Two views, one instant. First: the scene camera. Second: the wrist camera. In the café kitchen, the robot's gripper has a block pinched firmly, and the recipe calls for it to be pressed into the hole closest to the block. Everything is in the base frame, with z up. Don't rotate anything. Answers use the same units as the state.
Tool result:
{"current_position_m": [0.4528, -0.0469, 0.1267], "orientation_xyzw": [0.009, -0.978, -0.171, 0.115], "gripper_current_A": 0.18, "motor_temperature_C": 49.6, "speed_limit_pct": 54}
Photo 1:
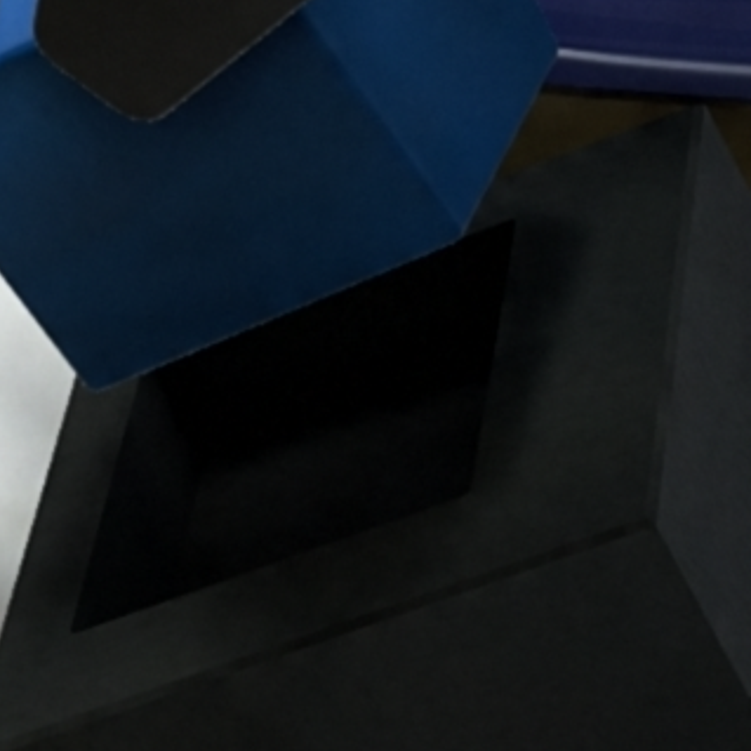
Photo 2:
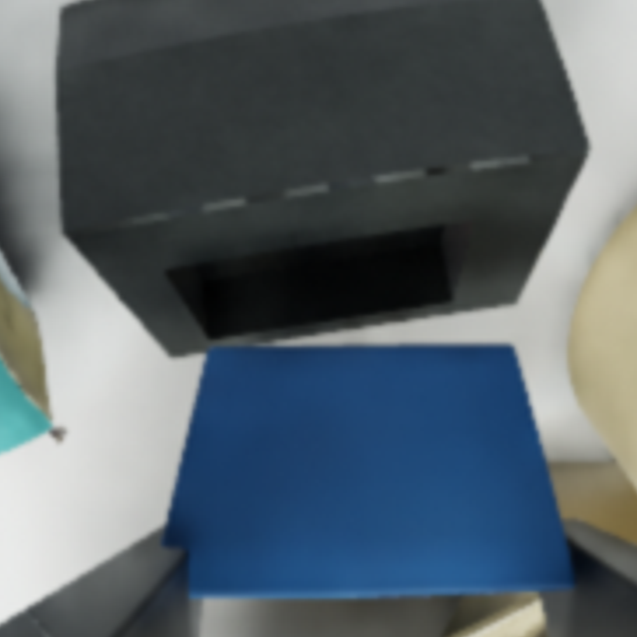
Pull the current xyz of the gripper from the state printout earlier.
[0.4528, -0.0469, 0.1267]
